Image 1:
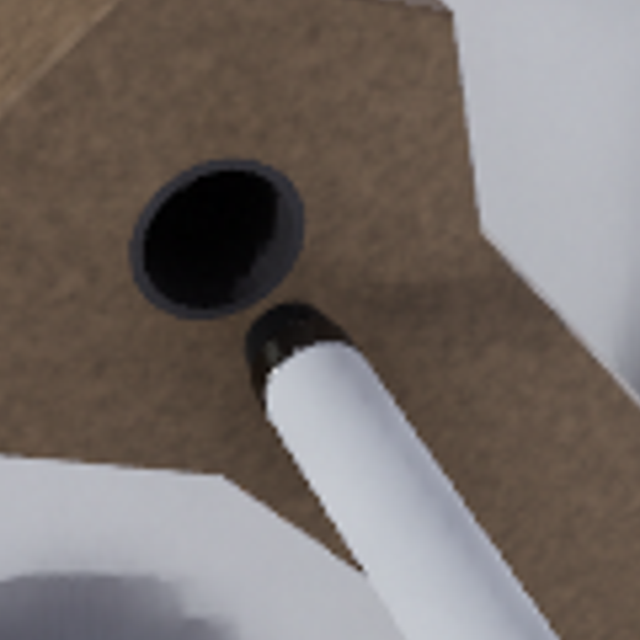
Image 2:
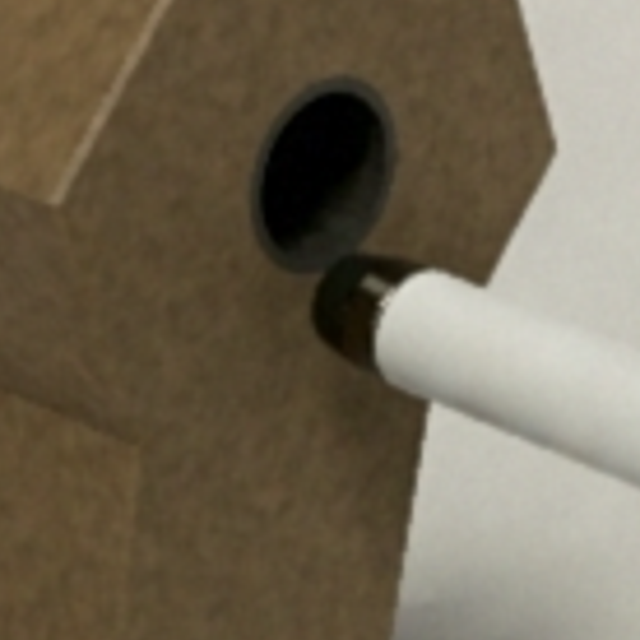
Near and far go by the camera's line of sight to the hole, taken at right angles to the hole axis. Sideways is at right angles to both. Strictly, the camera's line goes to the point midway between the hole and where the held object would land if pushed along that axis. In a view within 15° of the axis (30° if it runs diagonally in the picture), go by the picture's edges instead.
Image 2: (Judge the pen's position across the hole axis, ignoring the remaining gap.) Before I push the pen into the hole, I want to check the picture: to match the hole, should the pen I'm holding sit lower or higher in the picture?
higher

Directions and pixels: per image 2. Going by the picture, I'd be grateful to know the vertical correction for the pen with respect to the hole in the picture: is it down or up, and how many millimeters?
Up, 8 mm
